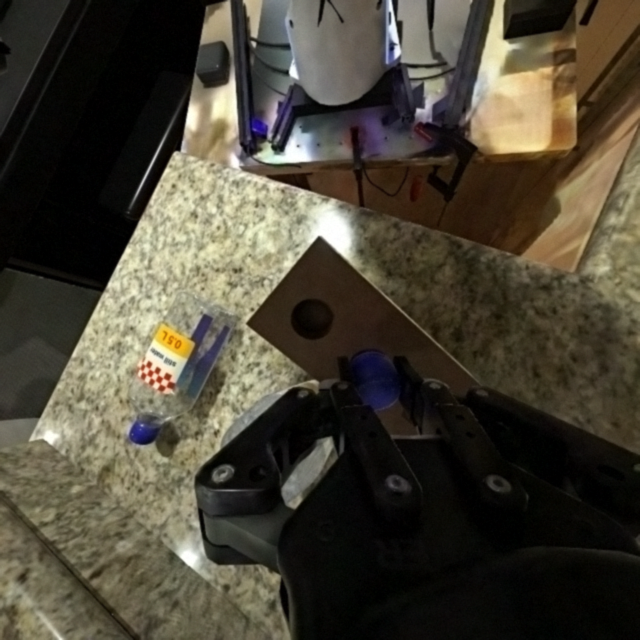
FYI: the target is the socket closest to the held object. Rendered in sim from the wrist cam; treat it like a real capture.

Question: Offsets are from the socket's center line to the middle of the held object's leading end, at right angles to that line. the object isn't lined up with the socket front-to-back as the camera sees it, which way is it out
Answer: forward, toward the camera

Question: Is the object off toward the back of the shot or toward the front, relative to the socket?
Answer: Toward the front

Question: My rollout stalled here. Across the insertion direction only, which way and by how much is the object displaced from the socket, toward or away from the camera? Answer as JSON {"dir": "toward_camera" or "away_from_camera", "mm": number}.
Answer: {"dir": "toward_camera", "mm": 16}

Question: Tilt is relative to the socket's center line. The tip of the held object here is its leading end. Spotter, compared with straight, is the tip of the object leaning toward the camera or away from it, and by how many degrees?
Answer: Toward the camera, 10°

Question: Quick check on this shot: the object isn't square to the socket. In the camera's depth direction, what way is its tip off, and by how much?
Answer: Toward the camera, 10°
